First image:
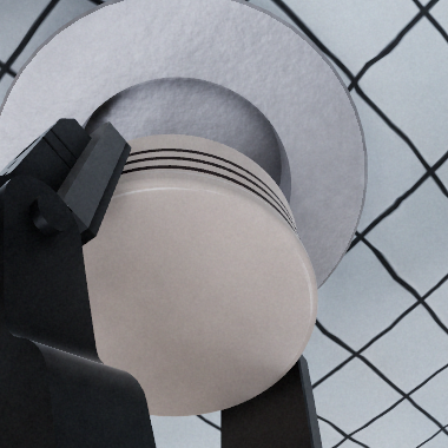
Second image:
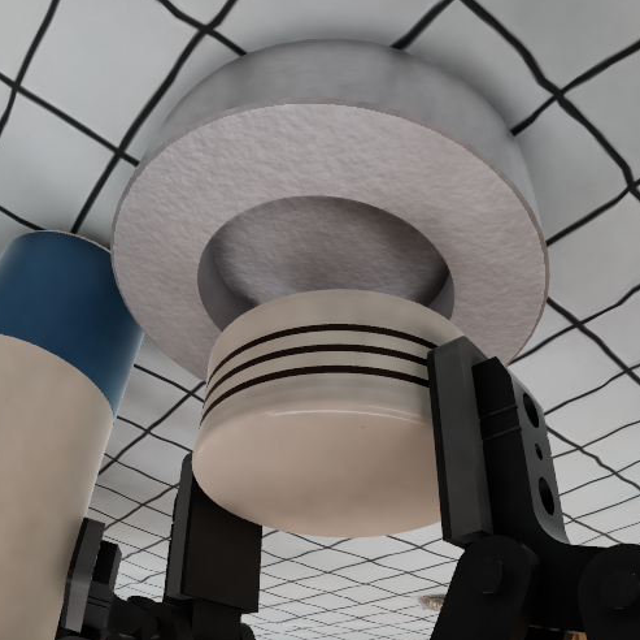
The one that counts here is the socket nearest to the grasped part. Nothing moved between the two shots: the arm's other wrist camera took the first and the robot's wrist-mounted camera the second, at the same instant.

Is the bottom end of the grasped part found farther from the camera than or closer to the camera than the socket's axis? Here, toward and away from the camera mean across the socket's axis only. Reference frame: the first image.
Farther
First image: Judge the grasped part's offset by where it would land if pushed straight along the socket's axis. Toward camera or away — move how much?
7.1 mm toward the camera.
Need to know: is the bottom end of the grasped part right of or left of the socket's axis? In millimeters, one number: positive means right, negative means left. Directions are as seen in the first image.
-0.6
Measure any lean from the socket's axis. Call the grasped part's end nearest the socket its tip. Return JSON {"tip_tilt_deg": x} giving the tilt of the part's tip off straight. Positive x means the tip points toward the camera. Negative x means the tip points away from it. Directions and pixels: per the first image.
{"tip_tilt_deg": 4}
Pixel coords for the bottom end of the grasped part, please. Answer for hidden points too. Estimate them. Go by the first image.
(172, 254)
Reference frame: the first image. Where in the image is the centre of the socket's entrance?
(177, 192)
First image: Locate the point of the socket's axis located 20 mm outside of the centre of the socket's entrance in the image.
(176, 220)
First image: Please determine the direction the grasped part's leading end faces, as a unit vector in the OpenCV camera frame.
[0.07, -0.48, 0.88]
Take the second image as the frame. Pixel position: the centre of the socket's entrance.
(324, 300)
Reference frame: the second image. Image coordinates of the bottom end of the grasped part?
(343, 383)
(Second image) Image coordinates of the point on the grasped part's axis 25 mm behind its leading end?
(341, 479)
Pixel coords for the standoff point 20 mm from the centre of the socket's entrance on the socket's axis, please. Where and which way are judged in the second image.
(315, 361)
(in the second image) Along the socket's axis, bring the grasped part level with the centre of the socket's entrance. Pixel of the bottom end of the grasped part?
(351, 303)
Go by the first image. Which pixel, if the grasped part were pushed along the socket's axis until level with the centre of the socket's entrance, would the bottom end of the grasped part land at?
(174, 214)
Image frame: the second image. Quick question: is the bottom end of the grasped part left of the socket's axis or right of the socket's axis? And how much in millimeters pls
Right, 7.2 mm
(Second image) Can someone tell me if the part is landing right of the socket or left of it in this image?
It's landing right of it.
